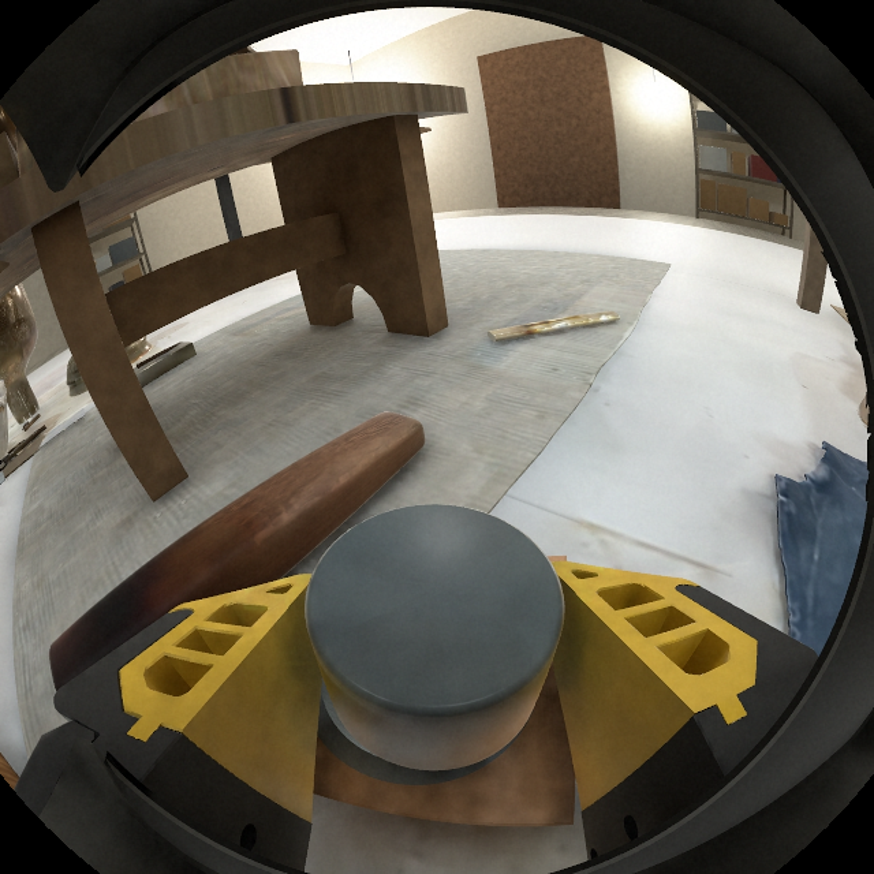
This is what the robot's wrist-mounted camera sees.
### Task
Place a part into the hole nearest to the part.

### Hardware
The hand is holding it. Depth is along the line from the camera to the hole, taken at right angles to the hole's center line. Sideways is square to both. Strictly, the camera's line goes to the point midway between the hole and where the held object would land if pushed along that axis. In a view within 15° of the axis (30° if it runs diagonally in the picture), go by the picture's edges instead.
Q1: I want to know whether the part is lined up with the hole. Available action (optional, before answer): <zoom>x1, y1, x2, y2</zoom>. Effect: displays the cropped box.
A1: <zoom>250, 384, 740, 874</zoom>
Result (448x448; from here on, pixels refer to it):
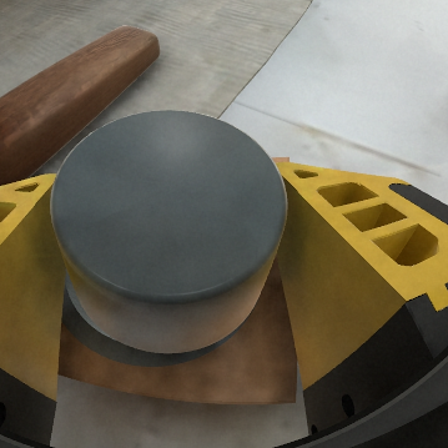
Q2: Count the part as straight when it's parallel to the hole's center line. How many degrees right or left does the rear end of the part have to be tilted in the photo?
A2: 9° left.
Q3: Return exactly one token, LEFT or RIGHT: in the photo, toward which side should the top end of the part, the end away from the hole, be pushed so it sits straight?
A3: LEFT
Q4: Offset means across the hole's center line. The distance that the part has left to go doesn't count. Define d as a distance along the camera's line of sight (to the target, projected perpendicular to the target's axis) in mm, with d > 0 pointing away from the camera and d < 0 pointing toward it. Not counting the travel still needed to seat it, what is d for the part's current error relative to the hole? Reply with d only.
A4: -5.6
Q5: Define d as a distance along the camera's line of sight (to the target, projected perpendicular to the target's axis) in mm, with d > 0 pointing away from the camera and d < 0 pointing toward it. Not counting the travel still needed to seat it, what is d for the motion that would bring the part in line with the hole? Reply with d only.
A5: 5.6
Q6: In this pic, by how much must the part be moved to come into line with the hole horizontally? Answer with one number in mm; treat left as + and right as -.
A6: +4.3 mm
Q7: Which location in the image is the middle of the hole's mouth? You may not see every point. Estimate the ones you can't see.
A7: [151, 258]
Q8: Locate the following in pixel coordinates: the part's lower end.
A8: [168, 262]
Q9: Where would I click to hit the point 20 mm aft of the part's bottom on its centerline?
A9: [168, 234]
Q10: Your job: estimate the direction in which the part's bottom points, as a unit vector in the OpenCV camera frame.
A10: [-0.01, 0.84, 0.54]
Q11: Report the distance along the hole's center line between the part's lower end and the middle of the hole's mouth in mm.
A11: 4.7 mm
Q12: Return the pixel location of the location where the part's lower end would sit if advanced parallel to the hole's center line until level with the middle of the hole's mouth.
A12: [170, 266]
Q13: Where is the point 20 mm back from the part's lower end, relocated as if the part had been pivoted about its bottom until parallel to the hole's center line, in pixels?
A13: [157, 237]
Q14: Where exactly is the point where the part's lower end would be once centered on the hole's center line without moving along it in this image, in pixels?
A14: [148, 253]
